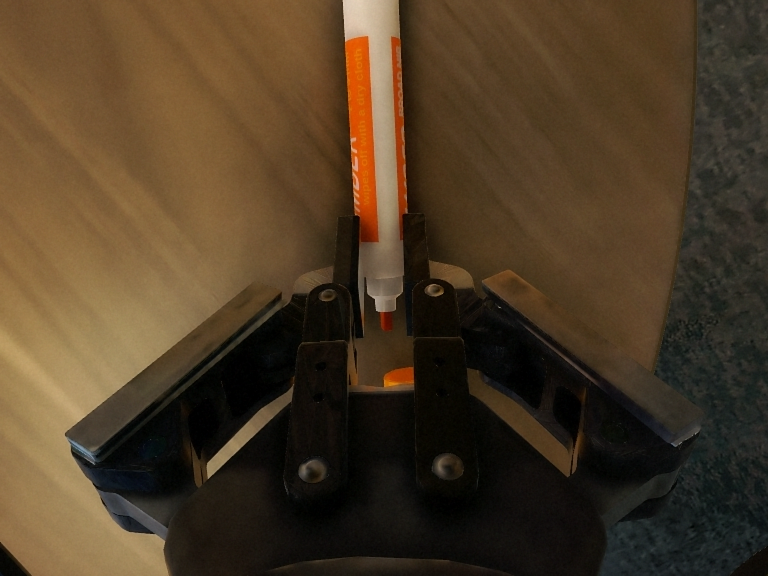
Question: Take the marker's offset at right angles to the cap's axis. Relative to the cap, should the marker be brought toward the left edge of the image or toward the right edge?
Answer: It should be brought toward the right edge.
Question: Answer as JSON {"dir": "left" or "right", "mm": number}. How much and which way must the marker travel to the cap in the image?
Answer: {"dir": "right", "mm": 4.5}
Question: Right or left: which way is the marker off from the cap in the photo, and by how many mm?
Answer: Left, 4.5 mm
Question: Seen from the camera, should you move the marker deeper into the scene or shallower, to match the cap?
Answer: Shallower
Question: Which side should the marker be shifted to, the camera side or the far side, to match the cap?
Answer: The camera side, 2.1 mm.
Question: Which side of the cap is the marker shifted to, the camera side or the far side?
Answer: The far side, 2.1 mm.
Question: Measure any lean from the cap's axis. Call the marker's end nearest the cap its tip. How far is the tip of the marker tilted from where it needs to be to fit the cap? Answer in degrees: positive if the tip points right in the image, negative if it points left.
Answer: -5°
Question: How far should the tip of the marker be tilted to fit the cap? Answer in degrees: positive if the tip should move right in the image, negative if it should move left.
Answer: +5°
